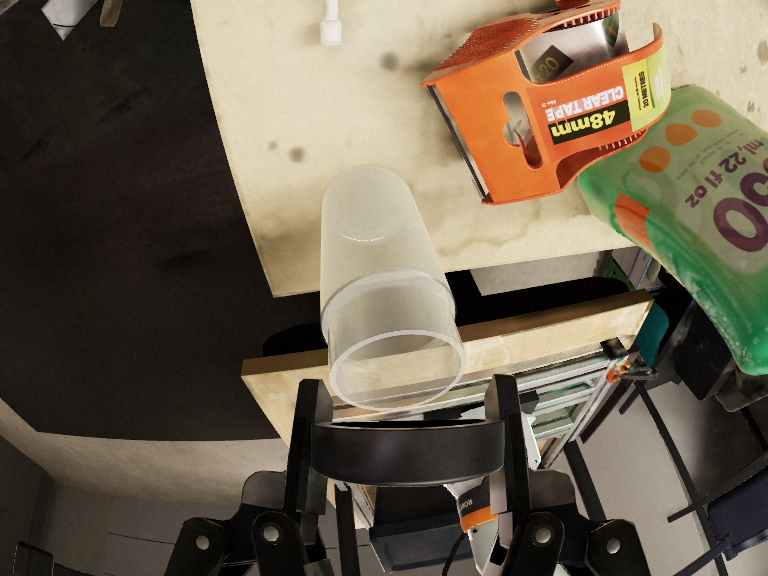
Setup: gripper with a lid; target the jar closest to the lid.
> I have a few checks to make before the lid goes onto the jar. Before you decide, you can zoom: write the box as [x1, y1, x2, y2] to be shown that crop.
[210, 246, 540, 576]
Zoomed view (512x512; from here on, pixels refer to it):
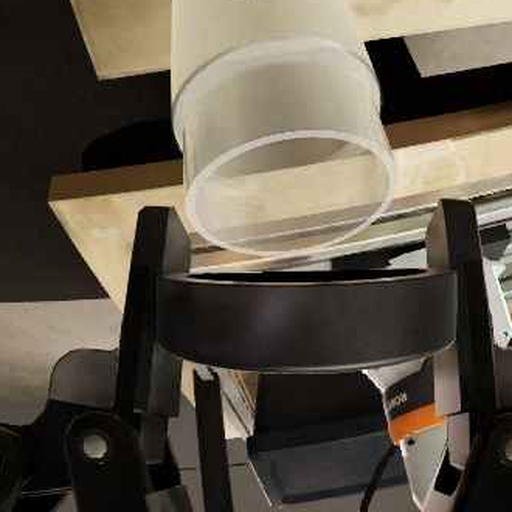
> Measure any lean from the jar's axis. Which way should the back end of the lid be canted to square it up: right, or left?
It should be canted right.
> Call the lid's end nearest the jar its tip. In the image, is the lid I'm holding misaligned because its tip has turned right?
Yes
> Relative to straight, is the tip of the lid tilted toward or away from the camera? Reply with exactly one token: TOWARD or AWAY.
TOWARD
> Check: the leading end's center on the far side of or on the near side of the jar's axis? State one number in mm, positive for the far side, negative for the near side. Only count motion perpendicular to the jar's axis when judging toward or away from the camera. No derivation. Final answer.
-0.5
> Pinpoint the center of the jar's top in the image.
[293, 202]
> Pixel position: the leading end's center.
[306, 275]
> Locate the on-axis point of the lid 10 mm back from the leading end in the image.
[307, 332]
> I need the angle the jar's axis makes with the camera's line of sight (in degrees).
56°
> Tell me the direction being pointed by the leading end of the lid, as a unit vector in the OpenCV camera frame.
[-0.01, -0.95, 0.32]
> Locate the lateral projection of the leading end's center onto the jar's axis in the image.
[307, 276]
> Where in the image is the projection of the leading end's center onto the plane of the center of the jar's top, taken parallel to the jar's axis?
[292, 200]
